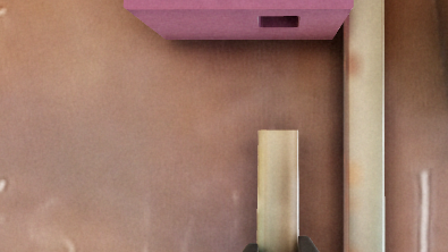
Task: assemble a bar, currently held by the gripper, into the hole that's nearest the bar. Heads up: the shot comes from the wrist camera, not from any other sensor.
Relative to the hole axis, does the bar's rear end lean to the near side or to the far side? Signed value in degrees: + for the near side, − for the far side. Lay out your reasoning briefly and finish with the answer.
Leading end at [278, 132]
30 mm back along its center line: [278, 233]
If it were straight, that would be at [278, 230]
The difference has a component of 3.8 px to the near side
At about 0.94 px/mm, that's 3.8 / 0.94 = 4.0 mm
Its rear end leans asin(4.0 / 30) = 8° that way, so its leading end points to the far side
Answer: +8

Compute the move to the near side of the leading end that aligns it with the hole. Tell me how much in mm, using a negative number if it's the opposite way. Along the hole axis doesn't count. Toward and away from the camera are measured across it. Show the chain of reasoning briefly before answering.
Leading end at [278, 132], hole at [278, 22]
Gap along the axis ≈ 33.6 mm
Pushed straight in, it lands at [279, 23]
Its miss has a component of 1.6 px to the far side
Scale that way ≈ 0.88 px/mm
Offset = 1.6 / 0.88 = 1.8 mm
Answer: +1.8

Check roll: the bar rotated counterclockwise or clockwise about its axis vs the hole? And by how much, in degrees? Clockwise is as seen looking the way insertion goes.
counterclockwise, 1 degree

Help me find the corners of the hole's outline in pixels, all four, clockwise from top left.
[256, 16], [301, 15], [298, 27], [258, 27]

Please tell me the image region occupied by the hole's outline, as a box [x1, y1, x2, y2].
[256, 15, 301, 27]

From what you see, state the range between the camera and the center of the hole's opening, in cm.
11.9 cm

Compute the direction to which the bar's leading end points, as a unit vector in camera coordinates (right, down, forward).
[0.01, -0.99, 0.15]

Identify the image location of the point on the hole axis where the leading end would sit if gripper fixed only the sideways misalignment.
[278, 132]

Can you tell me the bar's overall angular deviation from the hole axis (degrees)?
8 degrees
